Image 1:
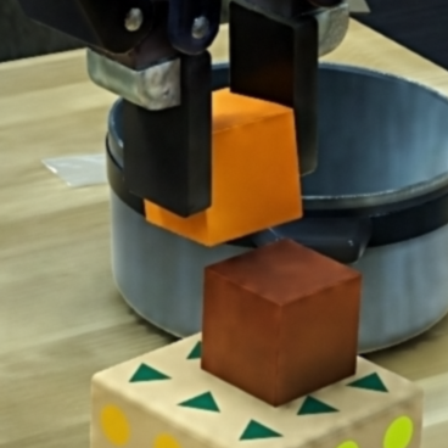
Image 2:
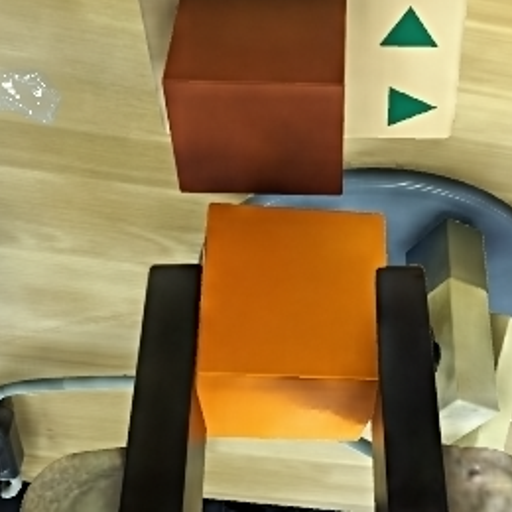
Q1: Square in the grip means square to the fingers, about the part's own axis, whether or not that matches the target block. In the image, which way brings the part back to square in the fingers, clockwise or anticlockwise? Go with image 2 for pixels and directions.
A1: anticlockwise
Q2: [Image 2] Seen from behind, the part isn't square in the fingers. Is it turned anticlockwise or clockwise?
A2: clockwise
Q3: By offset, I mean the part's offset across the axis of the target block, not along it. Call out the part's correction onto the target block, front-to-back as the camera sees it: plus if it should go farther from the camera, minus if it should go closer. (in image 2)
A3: -14 mm
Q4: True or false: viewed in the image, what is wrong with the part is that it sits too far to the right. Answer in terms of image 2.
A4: True
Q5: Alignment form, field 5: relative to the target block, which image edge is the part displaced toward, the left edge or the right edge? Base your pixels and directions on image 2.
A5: Right edge
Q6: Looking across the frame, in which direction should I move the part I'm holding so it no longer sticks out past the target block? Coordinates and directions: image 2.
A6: To the left.
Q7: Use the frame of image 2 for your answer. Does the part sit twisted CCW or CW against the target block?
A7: It sits twisted 8.4° CW.
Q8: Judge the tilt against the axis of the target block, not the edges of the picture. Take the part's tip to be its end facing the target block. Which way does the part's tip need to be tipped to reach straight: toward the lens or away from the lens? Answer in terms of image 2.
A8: Away from the lens, by 8.2°.
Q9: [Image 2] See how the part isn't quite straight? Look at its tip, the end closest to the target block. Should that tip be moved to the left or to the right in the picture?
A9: Right
